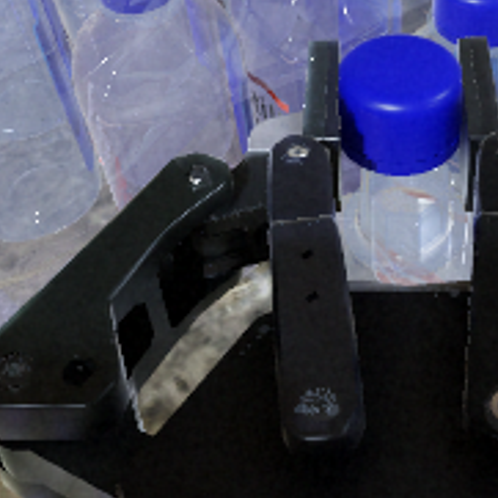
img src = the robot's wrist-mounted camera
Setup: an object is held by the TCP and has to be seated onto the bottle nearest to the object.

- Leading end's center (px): (399, 133)
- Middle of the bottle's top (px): (405, 179)
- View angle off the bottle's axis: 36°
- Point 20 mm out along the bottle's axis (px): (406, 128)
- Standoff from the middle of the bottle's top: 17.9 mm
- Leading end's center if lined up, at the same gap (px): (406, 133)
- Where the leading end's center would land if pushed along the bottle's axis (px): (398, 178)
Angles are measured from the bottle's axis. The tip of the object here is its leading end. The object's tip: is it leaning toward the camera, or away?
toward
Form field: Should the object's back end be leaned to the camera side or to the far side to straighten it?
The back end should be leaned 9° to the camera side.
